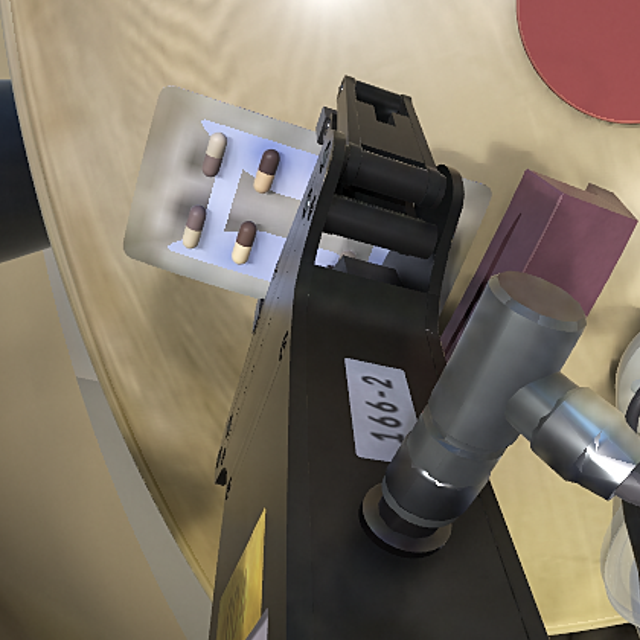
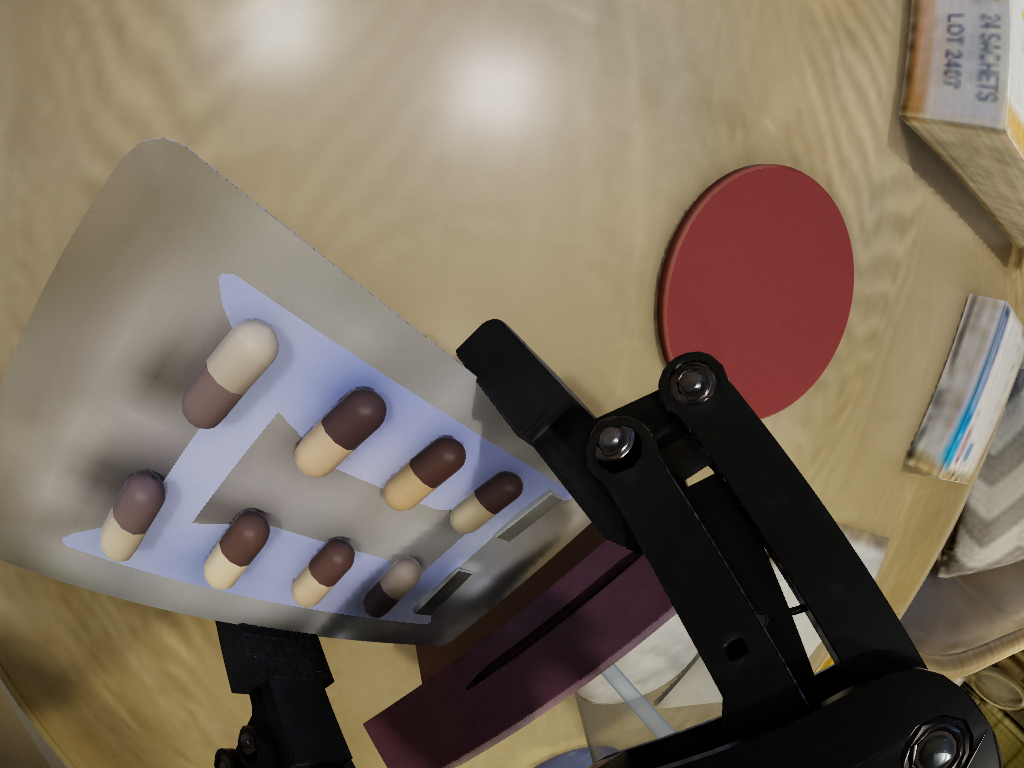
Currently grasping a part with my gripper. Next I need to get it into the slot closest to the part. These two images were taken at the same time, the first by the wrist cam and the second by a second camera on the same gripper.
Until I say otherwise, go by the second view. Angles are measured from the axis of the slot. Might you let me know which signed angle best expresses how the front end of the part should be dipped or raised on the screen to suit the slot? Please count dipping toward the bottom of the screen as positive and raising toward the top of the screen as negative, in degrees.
-3°
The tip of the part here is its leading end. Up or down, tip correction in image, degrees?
Up 3°
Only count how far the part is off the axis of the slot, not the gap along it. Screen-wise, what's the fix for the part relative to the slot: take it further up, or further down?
Take it further down on the screen.
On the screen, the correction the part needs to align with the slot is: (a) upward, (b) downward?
(b) downward
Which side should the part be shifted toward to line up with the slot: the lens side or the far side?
the lens side
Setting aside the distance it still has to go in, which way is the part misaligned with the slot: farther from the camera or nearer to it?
Farther
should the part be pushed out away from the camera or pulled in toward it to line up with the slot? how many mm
pulled in toward the camera, 6 mm
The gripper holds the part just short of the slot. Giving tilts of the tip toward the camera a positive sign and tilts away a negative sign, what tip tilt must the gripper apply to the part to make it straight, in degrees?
-7°
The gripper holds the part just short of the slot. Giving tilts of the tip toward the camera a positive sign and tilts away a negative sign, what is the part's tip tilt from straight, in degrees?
+7°
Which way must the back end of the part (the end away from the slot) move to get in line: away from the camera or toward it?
Toward it
